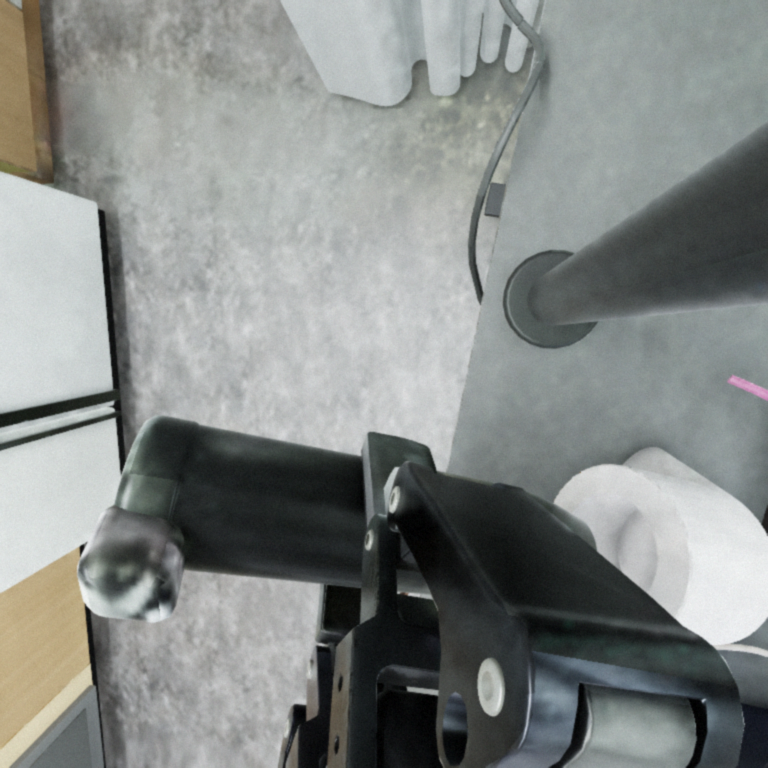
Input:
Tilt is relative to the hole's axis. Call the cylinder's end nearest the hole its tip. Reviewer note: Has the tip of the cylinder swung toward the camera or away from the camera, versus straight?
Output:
The tip has swung 7° toward the camera.
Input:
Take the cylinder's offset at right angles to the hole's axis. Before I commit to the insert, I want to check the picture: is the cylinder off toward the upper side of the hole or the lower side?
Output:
It's off toward the lower side in the picture.
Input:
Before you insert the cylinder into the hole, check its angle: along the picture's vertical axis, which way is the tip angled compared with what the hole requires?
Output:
Down
